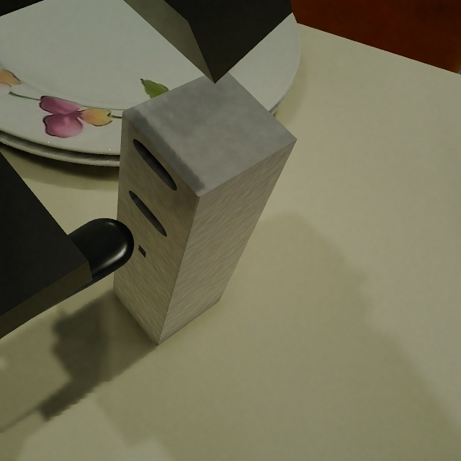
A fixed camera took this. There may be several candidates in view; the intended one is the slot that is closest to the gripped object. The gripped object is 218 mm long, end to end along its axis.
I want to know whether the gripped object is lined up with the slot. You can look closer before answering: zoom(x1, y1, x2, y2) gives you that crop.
zoom(50, 120, 200, 270)
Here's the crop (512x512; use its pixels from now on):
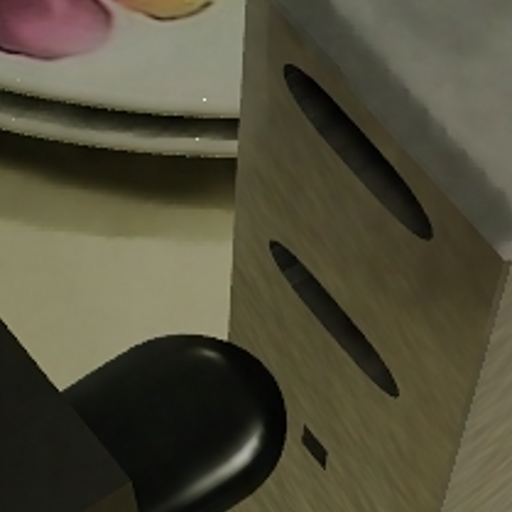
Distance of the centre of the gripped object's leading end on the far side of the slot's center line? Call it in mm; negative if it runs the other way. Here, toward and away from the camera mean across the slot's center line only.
-1.6
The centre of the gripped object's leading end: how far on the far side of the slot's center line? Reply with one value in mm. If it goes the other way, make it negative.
-1.6
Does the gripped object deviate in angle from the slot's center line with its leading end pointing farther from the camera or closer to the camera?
closer
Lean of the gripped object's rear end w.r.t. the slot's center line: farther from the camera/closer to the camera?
farther
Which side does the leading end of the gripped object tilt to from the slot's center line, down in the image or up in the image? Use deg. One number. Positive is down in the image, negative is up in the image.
-4
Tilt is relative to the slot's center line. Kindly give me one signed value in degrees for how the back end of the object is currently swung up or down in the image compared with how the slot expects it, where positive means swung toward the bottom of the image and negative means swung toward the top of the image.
+4°
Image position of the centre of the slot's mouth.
[332, 317]
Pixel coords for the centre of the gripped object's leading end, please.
[267, 368]
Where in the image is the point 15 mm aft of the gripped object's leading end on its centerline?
[148, 448]
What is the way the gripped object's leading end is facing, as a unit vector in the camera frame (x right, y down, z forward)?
[0.73, -0.54, 0.41]
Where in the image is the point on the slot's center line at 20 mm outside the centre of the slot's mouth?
[176, 407]
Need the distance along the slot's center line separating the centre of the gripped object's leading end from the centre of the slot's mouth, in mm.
9.9 mm
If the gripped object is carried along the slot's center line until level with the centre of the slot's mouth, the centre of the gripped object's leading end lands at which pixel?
[343, 324]
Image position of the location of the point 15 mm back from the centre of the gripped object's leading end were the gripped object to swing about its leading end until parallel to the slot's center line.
[145, 439]
